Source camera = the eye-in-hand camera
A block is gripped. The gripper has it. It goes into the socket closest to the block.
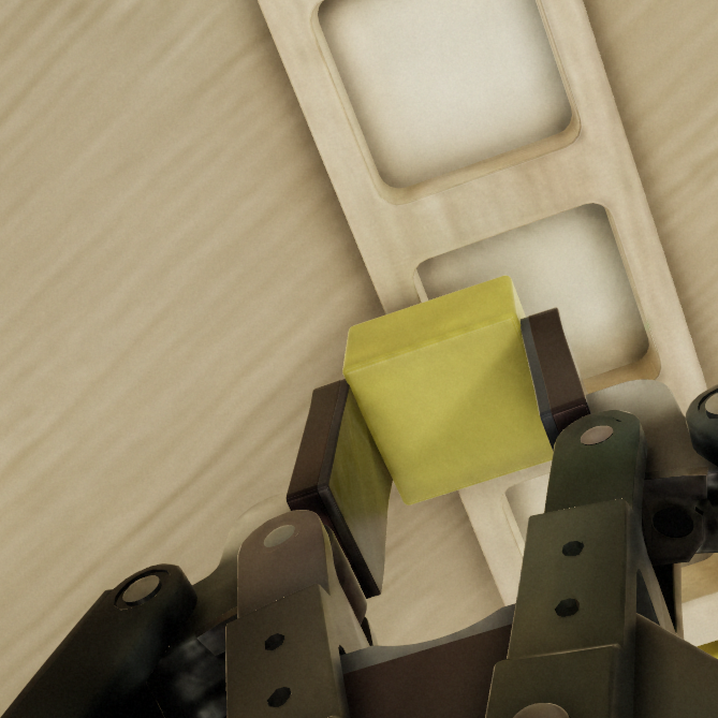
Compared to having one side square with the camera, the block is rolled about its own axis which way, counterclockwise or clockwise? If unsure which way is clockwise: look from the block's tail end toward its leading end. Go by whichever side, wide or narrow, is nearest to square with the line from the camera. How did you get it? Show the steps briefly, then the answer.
Across its leading end, its midline runs from (377, 393) to (535, 341)
Square to the camera, that would run from (372, 370) to (540, 364)
So it's rolled about 18° counterclockwise
Final answer: Counterclockwise

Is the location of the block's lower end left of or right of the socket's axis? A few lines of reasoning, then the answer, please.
Leading end at (456, 367), socket at (539, 324)
Gap along the axis ≈ 4.9 mm
Pushed straight in, it lands at (455, 357)
Its miss has a component of 87.3 px left
Scale that way ≈ 5.19 px/mm
Offset = 87.3 / 5.19 = 16.8 mm
Final answer: Left

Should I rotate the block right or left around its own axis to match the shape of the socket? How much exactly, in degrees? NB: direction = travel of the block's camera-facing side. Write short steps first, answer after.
Across its leading end, its midline runs from (377, 393) to (535, 341)
Matched to the socket, that would run from (377, 392) to (535, 341)
So it's rolled about 0°
Final answer: 0°

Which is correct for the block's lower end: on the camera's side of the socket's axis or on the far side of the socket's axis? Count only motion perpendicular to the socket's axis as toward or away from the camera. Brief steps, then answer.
Leading end at (456, 367), socket at (539, 324)
Gap along the axis ≈ 4.9 mm
Pushed straight in, it lands at (455, 357)
Its miss has a component of 21.4 px away from the camera
Scale that way ≈ 4.81 px/mm
Offset = 21.4 / 4.81 = 4.4 mm
Final answer: Far side

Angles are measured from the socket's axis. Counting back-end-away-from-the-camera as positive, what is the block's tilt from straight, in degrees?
6 degrees

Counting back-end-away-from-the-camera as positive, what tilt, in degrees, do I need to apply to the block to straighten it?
-6 degrees

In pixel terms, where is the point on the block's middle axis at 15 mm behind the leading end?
(457, 410)

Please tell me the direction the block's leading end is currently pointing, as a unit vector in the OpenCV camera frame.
[-0.04, -0.41, 0.91]
